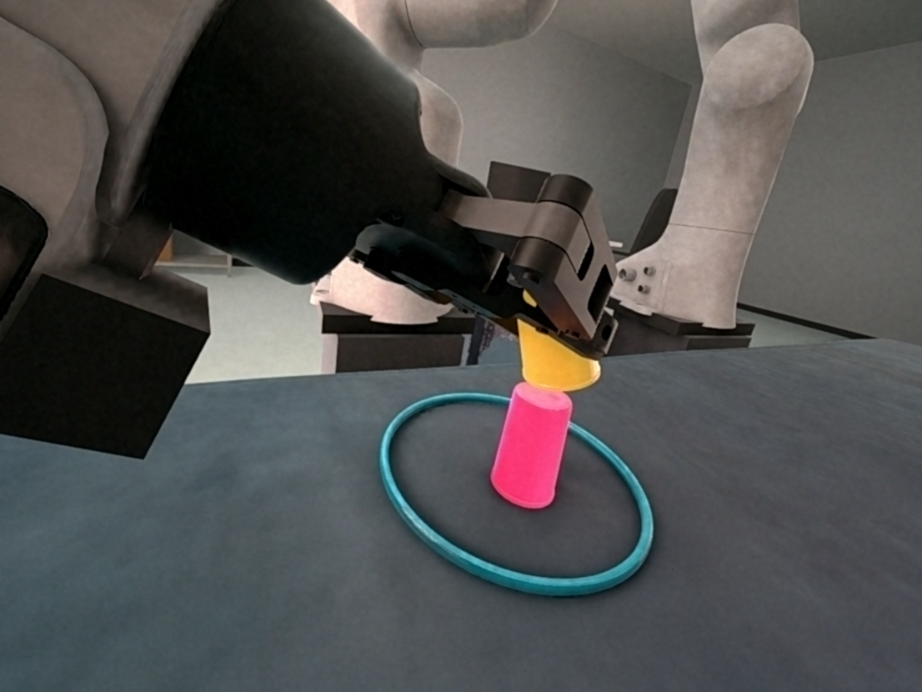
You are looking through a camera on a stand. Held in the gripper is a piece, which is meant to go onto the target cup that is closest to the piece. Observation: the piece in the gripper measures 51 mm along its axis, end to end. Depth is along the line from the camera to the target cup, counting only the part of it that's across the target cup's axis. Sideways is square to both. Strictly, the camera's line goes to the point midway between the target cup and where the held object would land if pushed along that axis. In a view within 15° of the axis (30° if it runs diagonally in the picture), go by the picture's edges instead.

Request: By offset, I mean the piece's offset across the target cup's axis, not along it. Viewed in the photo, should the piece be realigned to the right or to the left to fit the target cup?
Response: Left

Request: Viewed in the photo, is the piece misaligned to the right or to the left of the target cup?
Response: Right

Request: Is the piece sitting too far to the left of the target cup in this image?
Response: No

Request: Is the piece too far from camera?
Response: Yes

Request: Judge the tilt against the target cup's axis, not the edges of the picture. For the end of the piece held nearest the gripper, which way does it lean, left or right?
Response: left

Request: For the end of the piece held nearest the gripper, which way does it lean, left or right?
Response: left

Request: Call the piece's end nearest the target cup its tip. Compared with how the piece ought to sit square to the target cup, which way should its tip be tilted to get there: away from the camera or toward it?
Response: Toward it
